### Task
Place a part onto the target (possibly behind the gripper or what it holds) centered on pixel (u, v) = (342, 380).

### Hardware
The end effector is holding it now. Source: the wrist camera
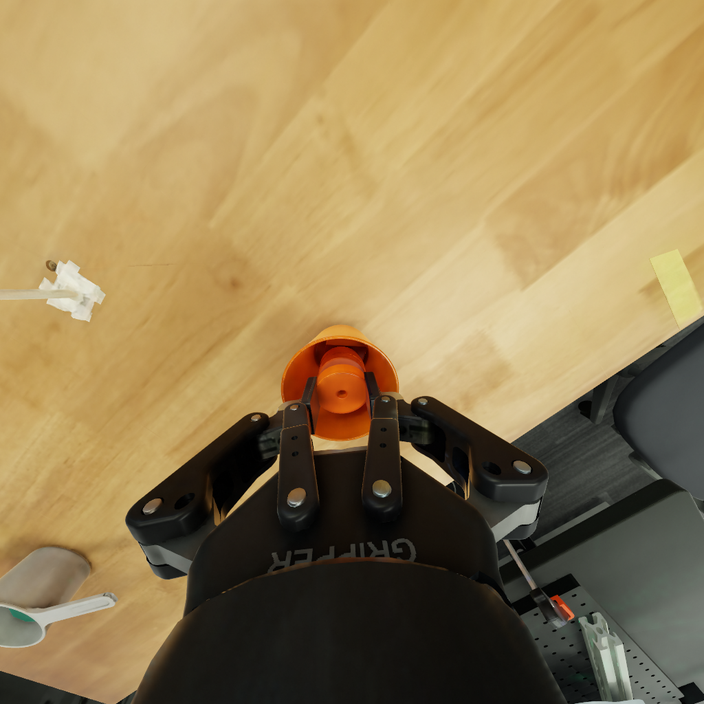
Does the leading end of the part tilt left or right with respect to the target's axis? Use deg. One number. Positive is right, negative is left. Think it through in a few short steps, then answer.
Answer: Leading end at [341, 385]
10 mm back along its center line: [342, 394]
If it were straight, that would be at [341, 391]
The difference has a component of 0.5 px right
At about 1.48 px/mm, that's 0.5 / 1.48 = 0.3 mm
Its tail end leans asin(0.3 / 10) = 2° that way, so its leading end points left
So: -2
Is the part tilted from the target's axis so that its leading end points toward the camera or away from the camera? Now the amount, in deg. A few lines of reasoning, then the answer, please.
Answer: If it were straight, the part would be seen about 27° from end-on
It's seen about 39° from end-on
Its tail end leans 39 - 27 = 12° away from the camera, so its leading end points toward the camera
So: Toward, 12 degrees
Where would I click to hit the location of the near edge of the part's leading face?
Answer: [342, 363]
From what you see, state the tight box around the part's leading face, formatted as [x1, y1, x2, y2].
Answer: [316, 363, 367, 404]
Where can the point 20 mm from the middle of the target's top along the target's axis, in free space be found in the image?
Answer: [342, 393]
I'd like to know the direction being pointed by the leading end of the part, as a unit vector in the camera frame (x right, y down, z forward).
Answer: [-0.06, -0.52, 0.85]
